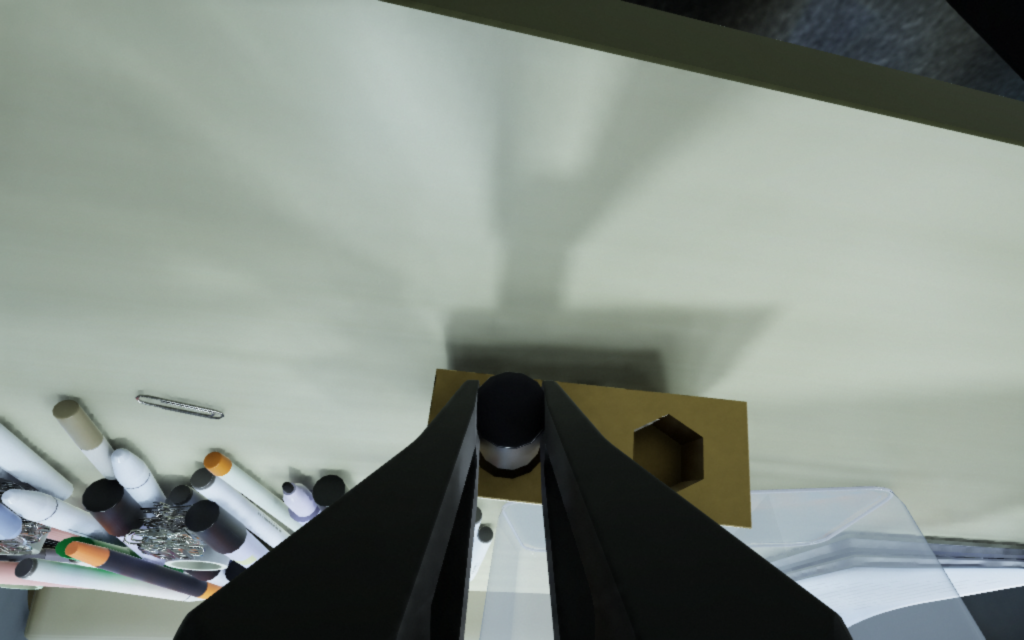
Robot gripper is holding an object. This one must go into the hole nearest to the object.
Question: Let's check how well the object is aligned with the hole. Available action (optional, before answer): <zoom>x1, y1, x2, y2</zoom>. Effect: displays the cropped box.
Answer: <zoom>430, 340, 610, 520</zoom>
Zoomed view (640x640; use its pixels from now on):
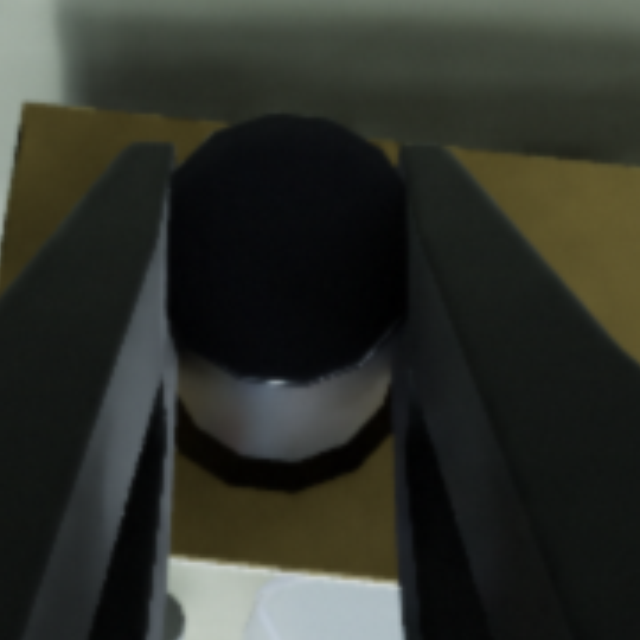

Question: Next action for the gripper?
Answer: It's lined up and straight, so slide it straight in.

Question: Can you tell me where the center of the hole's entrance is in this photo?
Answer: (277, 342)

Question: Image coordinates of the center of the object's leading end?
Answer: (281, 341)

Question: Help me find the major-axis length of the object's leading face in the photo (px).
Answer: 238

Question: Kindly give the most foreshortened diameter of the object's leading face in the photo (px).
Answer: 229

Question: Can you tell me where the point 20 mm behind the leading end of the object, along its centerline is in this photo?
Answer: (283, 304)

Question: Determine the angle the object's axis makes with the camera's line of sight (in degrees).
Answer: 7

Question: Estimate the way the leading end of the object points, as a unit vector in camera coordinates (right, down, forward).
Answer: [-0.01, 0.33, 0.94]

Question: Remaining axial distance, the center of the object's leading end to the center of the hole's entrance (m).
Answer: Can't tell exactly when looking along the axis: roughly 0.0000 to 0.0140 m. A look from the side would settle it.

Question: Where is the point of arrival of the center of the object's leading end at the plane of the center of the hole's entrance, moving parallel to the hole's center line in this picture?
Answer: (281, 342)
